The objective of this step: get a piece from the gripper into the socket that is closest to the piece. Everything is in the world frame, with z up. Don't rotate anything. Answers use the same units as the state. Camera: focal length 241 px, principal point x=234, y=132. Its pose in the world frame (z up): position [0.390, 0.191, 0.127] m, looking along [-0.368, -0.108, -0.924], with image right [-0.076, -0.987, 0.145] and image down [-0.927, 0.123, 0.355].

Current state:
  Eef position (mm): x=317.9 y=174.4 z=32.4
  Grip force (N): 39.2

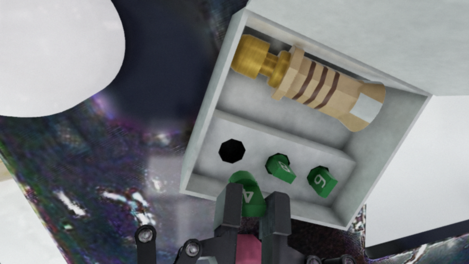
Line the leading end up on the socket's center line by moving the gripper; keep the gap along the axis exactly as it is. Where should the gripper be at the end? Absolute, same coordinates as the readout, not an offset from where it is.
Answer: x=322.1 y=175.0 z=32.4
